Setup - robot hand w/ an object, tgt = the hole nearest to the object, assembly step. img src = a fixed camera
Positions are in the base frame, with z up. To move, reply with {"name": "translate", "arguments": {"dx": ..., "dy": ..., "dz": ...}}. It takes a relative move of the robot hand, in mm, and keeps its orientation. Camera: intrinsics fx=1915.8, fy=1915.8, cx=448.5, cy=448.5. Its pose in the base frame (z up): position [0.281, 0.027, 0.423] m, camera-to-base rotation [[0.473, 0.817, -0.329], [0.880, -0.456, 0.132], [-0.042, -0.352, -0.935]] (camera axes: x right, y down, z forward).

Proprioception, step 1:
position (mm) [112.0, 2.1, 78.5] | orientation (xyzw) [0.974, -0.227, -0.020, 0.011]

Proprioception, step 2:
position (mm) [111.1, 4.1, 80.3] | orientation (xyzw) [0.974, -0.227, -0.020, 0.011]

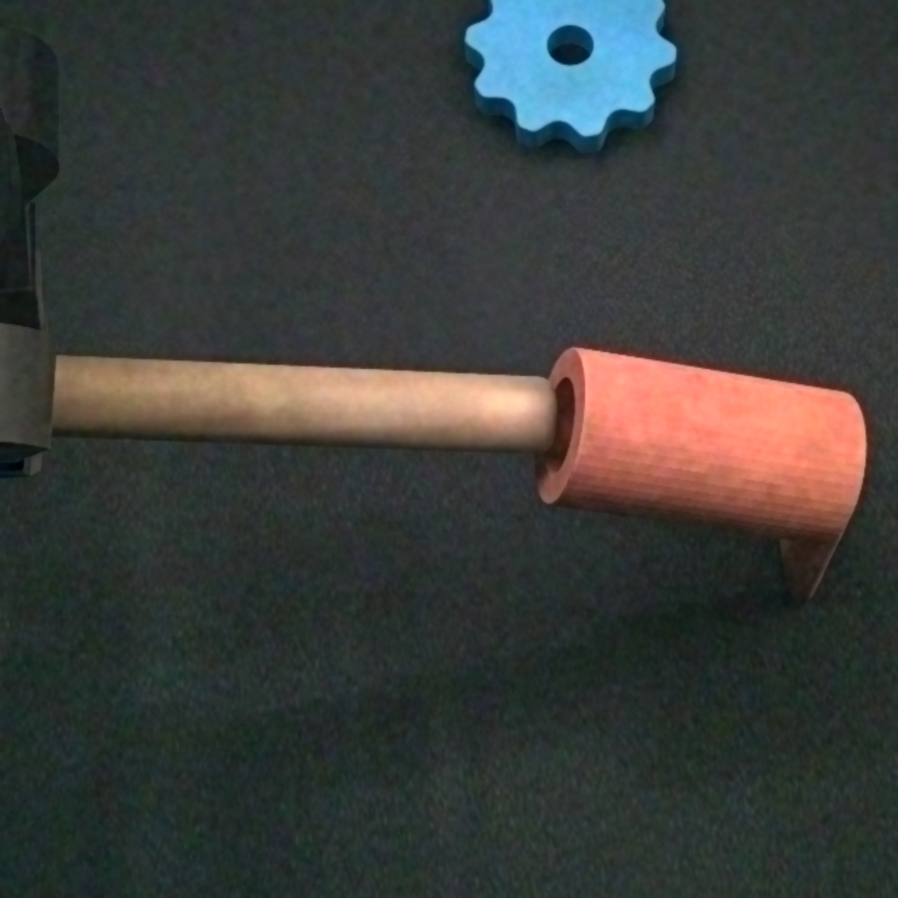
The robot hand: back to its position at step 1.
{"name": "translate", "arguments": {"dx": 0.9, "dy": -2.0, "dz": -1.8}}
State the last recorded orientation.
[0.974, -0.227, -0.020, 0.011]
